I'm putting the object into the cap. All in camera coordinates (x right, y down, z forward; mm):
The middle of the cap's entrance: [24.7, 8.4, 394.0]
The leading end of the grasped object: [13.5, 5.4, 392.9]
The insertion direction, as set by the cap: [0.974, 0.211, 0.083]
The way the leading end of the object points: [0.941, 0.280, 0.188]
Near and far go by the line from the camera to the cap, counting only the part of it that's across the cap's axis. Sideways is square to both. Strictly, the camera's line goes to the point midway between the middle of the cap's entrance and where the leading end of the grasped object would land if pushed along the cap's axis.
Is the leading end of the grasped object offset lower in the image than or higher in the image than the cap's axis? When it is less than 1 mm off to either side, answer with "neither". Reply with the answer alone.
neither

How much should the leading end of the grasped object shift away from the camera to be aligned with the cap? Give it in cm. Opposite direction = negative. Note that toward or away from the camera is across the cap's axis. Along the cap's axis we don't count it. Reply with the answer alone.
0.0

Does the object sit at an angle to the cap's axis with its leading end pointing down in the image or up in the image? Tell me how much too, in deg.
4° down

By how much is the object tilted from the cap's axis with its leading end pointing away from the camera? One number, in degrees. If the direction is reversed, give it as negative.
6
